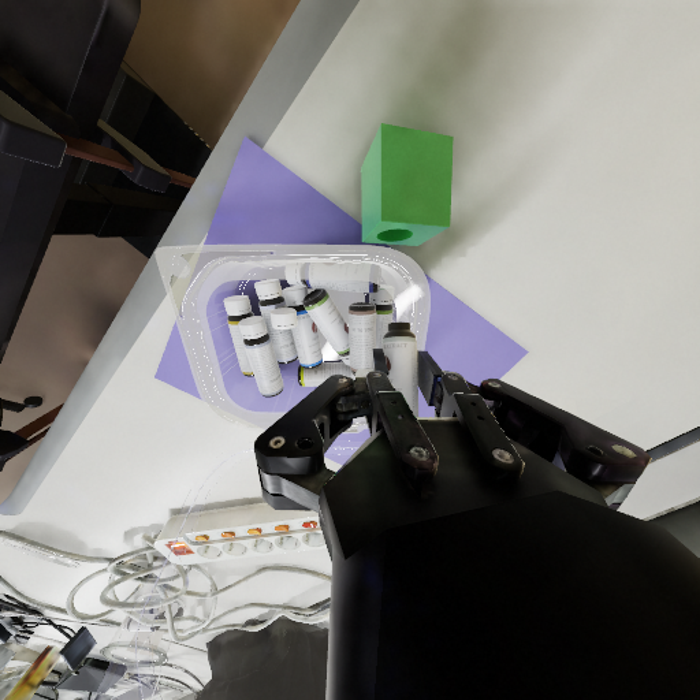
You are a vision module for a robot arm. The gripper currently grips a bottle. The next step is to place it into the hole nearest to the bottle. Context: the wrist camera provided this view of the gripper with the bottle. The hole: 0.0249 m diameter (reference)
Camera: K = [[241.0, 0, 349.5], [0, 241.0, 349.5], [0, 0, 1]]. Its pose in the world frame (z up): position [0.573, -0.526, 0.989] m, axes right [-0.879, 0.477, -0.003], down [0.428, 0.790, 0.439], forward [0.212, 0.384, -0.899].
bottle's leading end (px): (398,324)
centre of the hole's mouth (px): (394,235)
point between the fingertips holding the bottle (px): (398,362)
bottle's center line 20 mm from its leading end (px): (399,352)
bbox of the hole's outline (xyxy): [376, 229, 412, 241]
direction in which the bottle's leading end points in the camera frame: [0.01, -0.99, 0.13]
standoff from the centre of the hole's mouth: 62 mm
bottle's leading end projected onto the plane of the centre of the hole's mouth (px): (399,233)
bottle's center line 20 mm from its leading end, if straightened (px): (398,352)
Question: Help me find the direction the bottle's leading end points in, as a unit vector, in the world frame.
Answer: [-0.41, -0.73, -0.55]
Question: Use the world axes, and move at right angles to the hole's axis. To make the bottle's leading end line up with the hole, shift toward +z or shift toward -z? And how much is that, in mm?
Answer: Hard to tell from this view: somewhere between 10 mm -z and 1 mm +z. I'd look again from closer, or from another side.
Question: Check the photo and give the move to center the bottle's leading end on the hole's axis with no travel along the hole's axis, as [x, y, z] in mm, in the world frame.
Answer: [3.3, -0.2, -3.9]
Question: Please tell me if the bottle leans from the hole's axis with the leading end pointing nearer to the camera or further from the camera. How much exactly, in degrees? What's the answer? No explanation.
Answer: further, 14 deg
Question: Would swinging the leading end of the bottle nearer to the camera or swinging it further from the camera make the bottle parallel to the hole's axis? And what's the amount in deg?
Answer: nearer, 14 deg
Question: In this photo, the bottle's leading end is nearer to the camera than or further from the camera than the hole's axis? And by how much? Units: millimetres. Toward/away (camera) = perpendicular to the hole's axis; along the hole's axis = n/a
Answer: Unclear from this view: somewhere between 8 mm nearer and 4 mm further. I'd look again from closer, or from another side.
